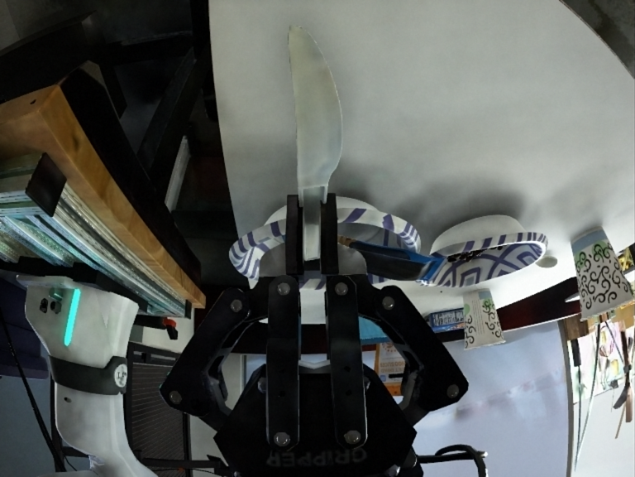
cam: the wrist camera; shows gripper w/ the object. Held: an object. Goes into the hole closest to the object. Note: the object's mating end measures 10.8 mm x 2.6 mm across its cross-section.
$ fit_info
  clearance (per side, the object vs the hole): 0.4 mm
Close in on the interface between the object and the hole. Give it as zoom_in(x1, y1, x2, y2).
zoom_in(270, 210, 370, 310)
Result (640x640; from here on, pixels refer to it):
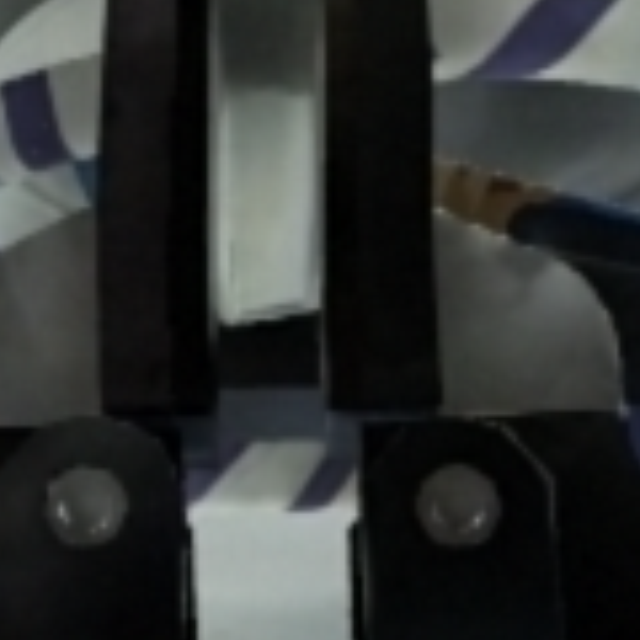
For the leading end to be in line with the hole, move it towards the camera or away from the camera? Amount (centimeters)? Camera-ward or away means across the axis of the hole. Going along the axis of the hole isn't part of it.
away, 0.16 cm
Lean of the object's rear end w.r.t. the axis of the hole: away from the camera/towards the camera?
away
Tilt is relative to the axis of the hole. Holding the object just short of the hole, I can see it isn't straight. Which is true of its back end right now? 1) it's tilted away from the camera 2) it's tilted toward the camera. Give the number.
1
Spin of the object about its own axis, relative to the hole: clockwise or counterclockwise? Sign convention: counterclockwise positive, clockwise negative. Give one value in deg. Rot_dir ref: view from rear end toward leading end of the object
9
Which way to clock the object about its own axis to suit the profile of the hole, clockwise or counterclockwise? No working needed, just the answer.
clockwise
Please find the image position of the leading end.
[271, 308]
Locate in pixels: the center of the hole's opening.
[269, 315]
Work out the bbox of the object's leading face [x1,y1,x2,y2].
[219, 291, 324, 325]
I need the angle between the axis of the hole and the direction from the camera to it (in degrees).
21°
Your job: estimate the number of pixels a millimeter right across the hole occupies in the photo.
9.8
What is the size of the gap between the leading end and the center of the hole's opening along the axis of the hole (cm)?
0.59 cm
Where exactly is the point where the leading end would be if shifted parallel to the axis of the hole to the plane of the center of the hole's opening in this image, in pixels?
[271, 329]
